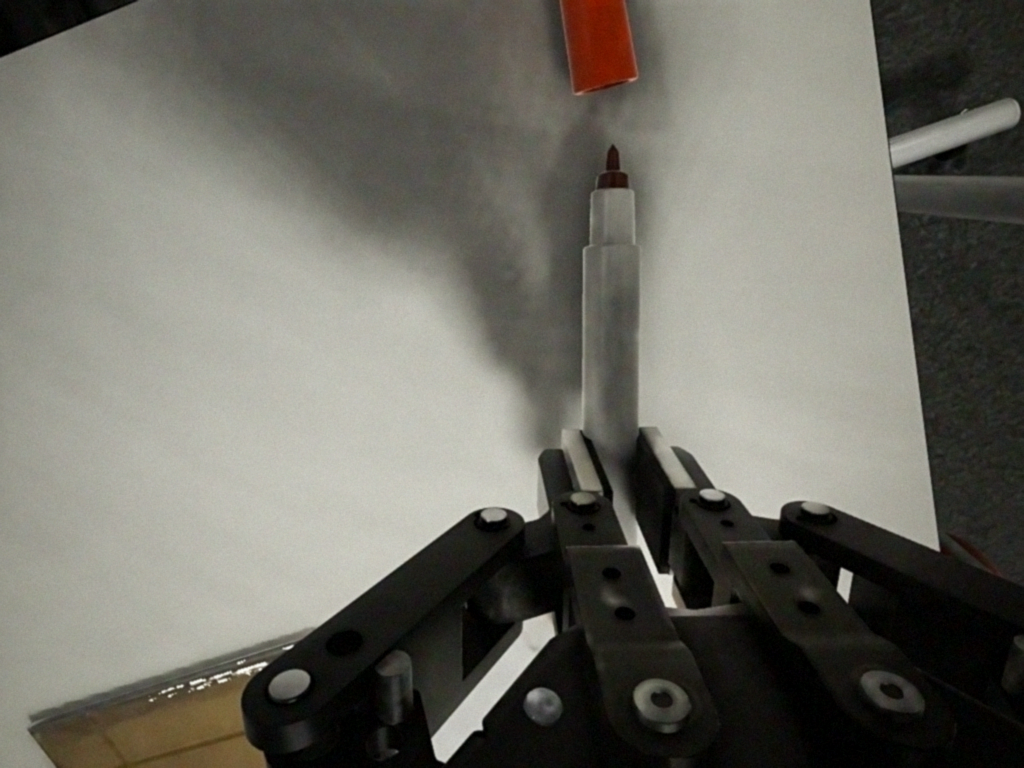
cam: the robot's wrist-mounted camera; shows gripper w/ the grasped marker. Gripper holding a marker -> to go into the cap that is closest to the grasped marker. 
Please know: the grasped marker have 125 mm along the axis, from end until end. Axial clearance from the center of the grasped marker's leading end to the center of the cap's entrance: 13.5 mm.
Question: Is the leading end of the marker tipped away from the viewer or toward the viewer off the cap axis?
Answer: away
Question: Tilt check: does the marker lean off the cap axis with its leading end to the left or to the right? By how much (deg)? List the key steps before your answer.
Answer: Leading end at [612, 143]
50 mm back along its center line: [611, 339]
If it were straight, that would be at [643, 328]
The difference has a component of 31.9 px to the left
At about 3.72 px/mm, that's 31.9 / 3.72 = 8.6 mm
Its back end leans asin(8.6 / 50) = 10° that way, so its leading end points to the right
Answer: 10° right
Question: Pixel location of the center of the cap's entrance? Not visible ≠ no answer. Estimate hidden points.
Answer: [605, 86]
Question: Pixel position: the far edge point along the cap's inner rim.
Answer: [605, 88]
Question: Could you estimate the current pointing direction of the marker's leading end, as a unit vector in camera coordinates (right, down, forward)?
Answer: [-0.01, -0.99, -0.11]
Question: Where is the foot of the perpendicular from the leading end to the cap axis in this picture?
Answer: [614, 142]
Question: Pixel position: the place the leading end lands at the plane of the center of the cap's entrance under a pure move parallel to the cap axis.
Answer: [603, 86]
